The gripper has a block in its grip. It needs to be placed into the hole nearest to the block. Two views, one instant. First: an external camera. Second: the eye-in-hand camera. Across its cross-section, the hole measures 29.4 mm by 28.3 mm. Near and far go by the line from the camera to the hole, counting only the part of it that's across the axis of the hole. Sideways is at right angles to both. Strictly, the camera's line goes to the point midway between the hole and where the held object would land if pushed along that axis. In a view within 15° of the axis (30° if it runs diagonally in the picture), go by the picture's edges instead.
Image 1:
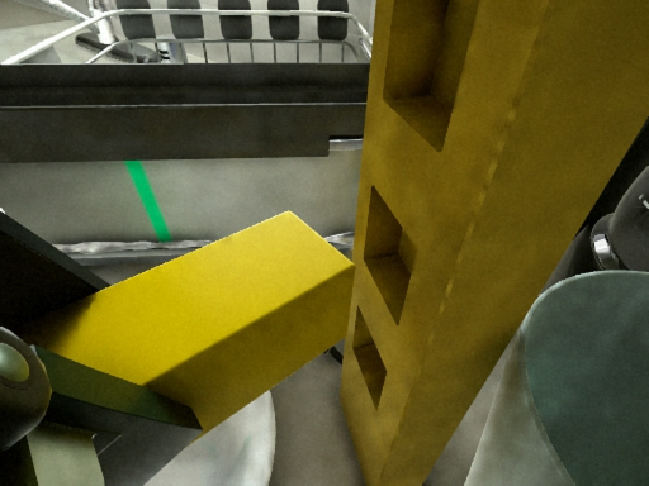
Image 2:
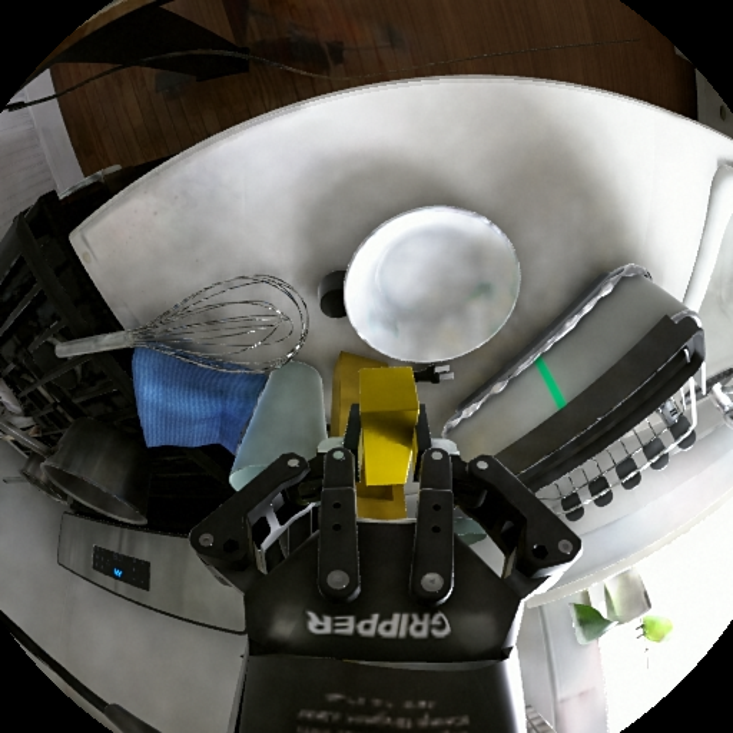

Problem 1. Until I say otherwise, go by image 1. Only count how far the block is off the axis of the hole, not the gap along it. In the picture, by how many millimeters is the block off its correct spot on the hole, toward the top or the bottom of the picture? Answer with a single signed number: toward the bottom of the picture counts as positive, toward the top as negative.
+1.6 mm
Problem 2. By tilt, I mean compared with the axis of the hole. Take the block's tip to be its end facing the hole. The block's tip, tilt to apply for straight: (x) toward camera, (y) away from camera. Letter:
x
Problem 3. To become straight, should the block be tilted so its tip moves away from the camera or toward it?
It should be tilted so its tip moves toward the camera.
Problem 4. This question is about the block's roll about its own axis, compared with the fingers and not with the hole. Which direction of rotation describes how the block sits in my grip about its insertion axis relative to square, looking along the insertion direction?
Counterclockwise
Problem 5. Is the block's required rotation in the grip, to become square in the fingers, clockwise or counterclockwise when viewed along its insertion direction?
Clockwise
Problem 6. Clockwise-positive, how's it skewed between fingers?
-5°
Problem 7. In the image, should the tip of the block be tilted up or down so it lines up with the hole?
down
